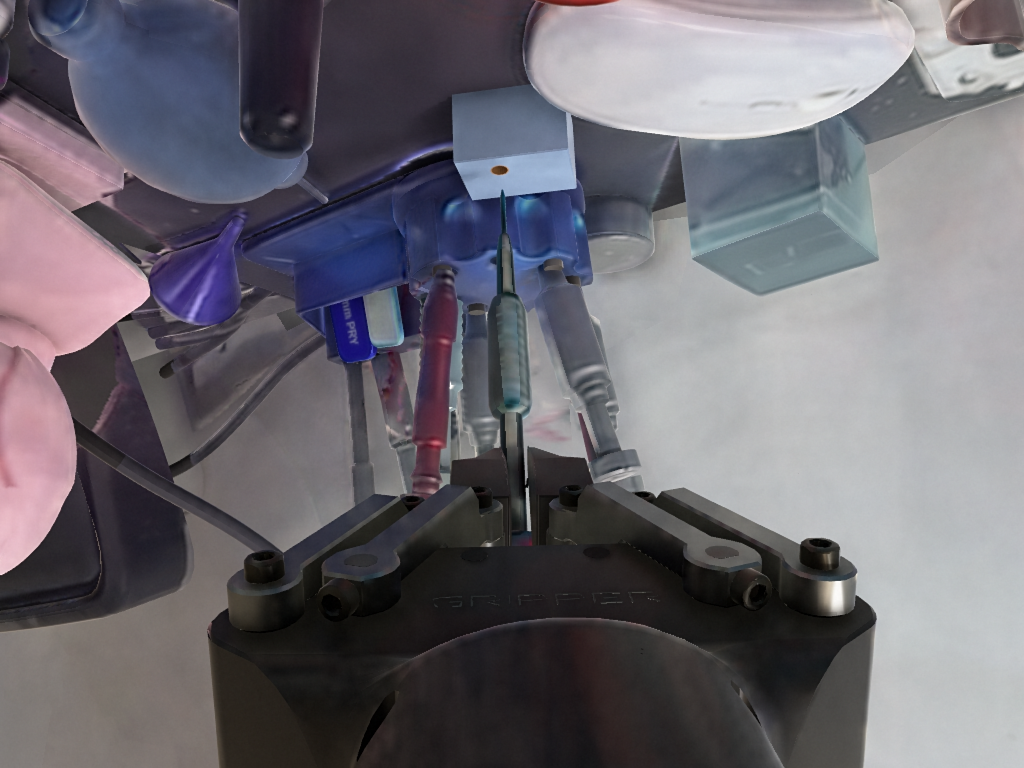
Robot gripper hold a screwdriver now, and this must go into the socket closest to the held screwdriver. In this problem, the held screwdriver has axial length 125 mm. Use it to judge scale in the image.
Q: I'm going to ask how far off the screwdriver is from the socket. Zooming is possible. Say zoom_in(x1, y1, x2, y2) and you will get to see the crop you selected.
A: zoom_in(430, 120, 610, 300)
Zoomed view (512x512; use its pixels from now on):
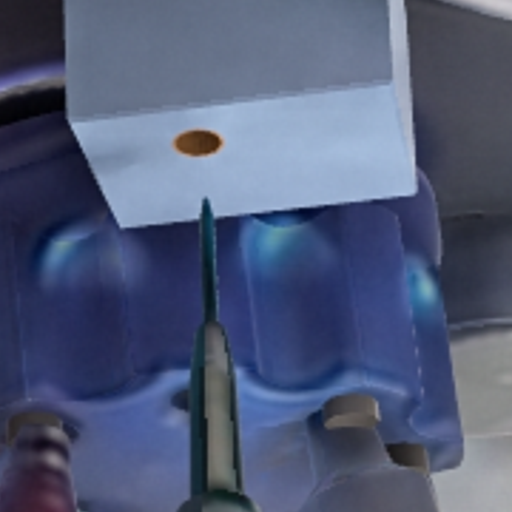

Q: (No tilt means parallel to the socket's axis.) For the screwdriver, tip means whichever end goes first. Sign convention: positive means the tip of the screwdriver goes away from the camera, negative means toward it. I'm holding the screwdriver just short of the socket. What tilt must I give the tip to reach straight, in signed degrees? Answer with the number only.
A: -15

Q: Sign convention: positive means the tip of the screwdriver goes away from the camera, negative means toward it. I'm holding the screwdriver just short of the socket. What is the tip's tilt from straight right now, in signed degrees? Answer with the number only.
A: 15

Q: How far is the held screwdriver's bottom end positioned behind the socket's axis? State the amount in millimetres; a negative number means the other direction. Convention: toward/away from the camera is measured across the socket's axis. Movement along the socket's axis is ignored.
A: -4

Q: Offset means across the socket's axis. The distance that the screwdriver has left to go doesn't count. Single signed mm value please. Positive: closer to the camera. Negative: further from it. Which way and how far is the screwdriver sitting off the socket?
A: 4

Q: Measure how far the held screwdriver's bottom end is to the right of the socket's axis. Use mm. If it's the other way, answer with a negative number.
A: 1

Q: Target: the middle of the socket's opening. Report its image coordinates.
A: [198, 143]

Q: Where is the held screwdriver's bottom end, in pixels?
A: [205, 199]

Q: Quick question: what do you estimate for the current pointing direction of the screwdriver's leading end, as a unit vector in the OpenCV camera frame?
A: [-0.04, -0.88, 0.48]

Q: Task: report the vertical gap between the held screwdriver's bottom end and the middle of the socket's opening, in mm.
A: 9

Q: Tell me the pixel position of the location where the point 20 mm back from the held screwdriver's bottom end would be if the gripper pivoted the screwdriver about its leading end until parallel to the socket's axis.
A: [212, 366]

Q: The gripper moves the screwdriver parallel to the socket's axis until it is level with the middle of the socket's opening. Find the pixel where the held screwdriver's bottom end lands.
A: [203, 126]

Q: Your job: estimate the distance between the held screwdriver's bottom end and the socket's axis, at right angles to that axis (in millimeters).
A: 4

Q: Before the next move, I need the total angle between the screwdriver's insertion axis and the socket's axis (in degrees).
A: 15
